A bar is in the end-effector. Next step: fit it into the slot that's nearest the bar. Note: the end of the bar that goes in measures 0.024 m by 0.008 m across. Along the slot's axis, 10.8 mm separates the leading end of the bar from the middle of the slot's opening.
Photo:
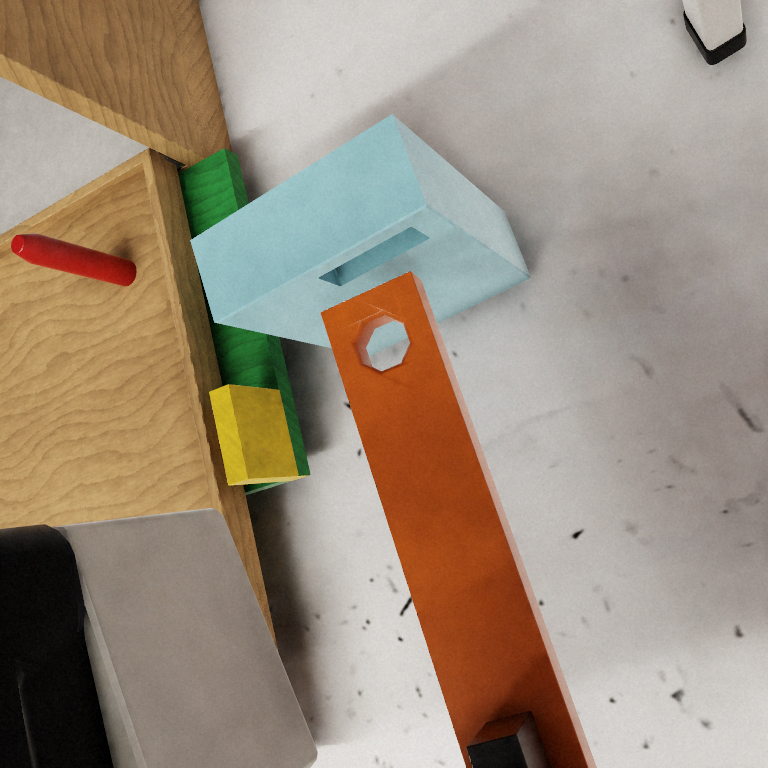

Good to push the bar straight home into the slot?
No. Turn the bar 7.1° counterclockwise, as seen from its rear end. Move the bar 3.8 mm right and 5.3 mm farther from the camera. Then guide it straight in.

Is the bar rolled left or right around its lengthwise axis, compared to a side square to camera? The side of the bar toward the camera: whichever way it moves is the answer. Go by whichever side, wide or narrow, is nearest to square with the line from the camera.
Left

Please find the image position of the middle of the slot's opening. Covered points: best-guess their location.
(373, 258)

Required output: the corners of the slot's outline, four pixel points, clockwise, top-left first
(317, 278), (411, 226), (430, 238), (340, 286)

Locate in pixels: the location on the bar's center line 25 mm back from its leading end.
(403, 393)

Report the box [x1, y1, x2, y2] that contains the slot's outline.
[317, 226, 430, 286]

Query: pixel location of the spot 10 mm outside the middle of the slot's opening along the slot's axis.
(386, 294)

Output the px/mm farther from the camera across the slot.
1.6

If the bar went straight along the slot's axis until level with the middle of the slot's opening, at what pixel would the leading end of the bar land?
(356, 255)
